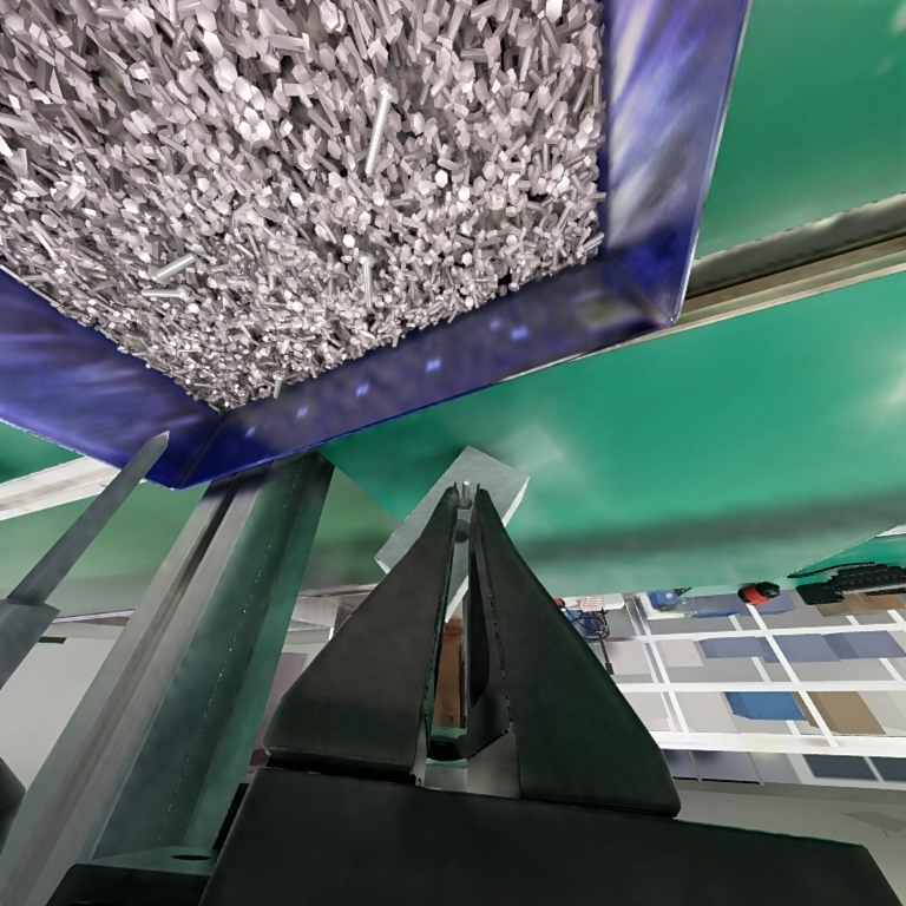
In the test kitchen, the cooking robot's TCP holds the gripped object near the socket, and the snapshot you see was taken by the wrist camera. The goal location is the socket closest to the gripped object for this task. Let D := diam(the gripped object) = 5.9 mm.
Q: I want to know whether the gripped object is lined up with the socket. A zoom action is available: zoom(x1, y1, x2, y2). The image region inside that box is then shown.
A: zoom(390, 450, 510, 570)
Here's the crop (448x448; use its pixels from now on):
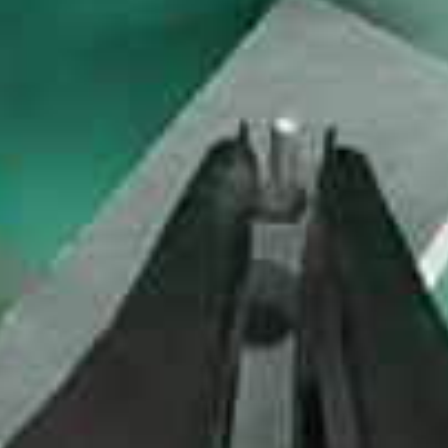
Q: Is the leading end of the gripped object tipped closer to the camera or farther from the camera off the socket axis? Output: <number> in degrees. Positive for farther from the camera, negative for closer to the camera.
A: 0
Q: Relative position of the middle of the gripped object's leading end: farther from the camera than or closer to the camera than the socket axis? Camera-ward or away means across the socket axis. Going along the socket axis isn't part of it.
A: farther
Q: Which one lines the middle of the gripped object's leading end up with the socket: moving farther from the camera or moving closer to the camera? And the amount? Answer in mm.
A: 1.7 mm closer
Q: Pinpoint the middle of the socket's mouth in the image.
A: [258, 303]
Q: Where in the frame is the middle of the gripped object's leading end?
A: [279, 209]
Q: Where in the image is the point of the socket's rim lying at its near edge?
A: [257, 345]
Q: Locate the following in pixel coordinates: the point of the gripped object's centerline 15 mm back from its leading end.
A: [284, 139]
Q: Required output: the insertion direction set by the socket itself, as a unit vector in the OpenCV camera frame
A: [0.02, 0.61, 0.79]
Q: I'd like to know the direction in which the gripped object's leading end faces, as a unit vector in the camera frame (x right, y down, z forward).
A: [0.01, 0.60, 0.80]
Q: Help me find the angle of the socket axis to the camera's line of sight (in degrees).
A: 22
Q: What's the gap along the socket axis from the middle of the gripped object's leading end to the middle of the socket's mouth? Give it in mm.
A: 22.0 mm
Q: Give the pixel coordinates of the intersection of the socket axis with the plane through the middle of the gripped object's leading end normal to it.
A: [257, 224]
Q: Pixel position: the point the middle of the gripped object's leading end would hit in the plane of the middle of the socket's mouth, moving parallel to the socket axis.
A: [277, 290]
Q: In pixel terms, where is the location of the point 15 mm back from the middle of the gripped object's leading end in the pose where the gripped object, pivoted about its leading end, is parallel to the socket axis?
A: [281, 138]
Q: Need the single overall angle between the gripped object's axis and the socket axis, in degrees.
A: 1
